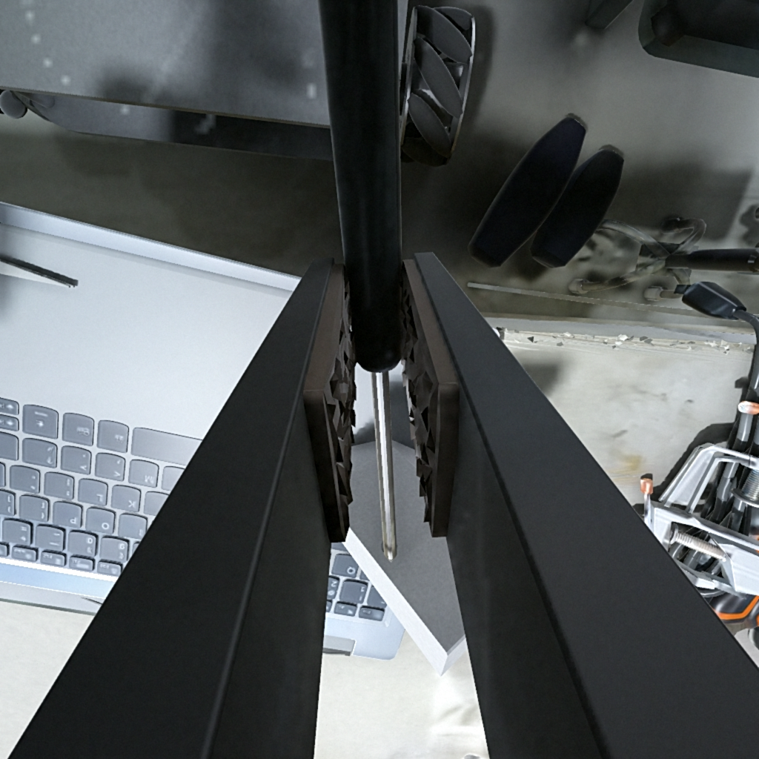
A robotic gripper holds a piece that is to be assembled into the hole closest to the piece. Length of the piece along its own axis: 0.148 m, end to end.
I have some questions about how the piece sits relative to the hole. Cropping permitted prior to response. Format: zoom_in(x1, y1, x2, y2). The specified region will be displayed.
zoom_in(320, 510, 450, 640)
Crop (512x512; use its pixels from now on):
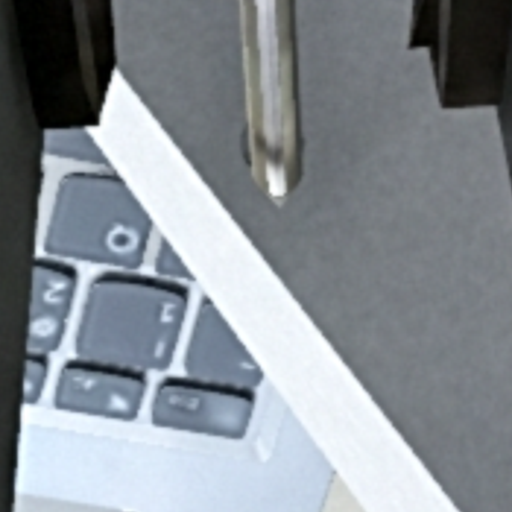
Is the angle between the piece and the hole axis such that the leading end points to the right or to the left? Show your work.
Leading end at (280, 208)
20 mm back along its center line: (270, 44)
If it were straight, that would be at (292, 65)
The difference has a component of 23.5 px to the left
At about 13.33 px/mm, that's 23.5 / 13.33 = 1.8 mm
Its tail end leans asin(1.8 / 20) = 5° that way, so its leading end points to the right
So: Right
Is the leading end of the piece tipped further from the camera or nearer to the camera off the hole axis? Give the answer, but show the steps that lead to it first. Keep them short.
Leading end at (280, 208)
20 mm back along its center line: (270, 44)
If it were straight, that would be at (292, 65)
The difference has a component of 19.4 px further from the camera
At about 11.79 px/mm, that's 19.4 / 11.79 = 1.6 mm
Its tail end leans asin(1.6 / 20) = 5° that way, so its leading end points nearer to the camera
So: Nearer
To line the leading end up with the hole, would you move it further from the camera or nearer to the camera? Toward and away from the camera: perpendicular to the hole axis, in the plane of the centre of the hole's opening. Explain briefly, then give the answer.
Leading end at (280, 208), hole at (272, 146)
Gap along the axis ≈ 4.1 mm
Pushed straight in, it lands at (277, 234)
Its miss has a component of 86.6 px nearer to the camera
Scale that way ≈ 11.14 px/mm
Offset = 86.6 / 11.14 = 7.8 mm
So: Further
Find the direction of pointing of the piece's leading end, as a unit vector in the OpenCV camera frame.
[0.05, 0.86, 0.50]
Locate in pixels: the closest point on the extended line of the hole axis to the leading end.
(274, 120)
